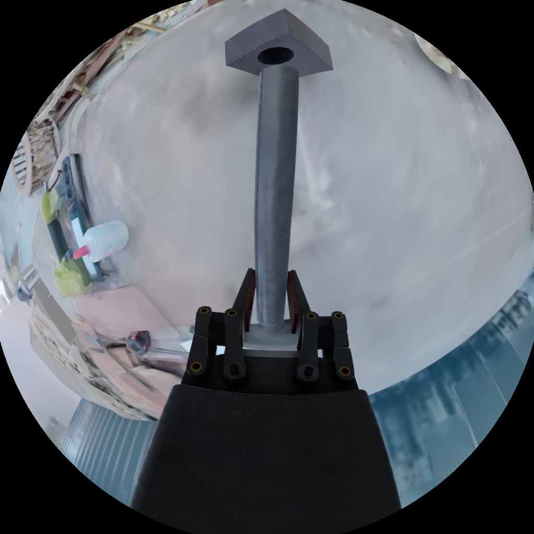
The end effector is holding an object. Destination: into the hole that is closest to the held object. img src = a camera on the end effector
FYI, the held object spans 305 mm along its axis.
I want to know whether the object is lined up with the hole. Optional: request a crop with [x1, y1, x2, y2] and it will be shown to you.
[170, 0, 410, 240]
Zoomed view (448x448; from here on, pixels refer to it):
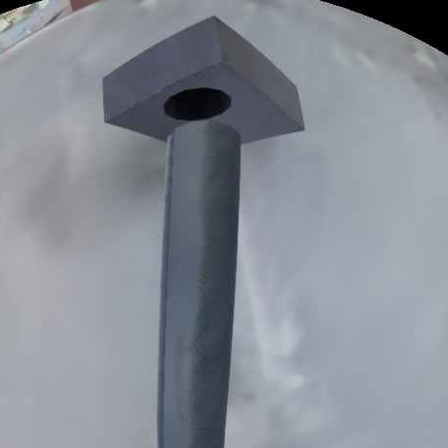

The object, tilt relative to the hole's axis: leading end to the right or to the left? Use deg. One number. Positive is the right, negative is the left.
+5

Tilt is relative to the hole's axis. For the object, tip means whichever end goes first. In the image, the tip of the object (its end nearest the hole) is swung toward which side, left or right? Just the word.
right

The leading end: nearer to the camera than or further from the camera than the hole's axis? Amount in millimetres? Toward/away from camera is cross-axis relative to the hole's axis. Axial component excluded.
Nearer, 19 mm

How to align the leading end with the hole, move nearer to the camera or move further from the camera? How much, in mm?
Further, 19 mm

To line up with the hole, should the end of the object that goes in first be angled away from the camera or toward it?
toward

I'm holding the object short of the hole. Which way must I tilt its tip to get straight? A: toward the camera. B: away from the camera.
A

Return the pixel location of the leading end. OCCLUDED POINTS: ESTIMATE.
(204, 139)

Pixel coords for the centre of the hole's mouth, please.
(197, 105)

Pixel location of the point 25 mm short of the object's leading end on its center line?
(203, 177)

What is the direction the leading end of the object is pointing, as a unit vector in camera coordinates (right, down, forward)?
[0.03, -0.91, -0.41]

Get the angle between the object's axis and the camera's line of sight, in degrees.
56°

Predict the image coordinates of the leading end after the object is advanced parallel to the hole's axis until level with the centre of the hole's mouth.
(198, 88)

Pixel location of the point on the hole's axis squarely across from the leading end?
(202, 154)

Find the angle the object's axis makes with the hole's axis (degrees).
7°
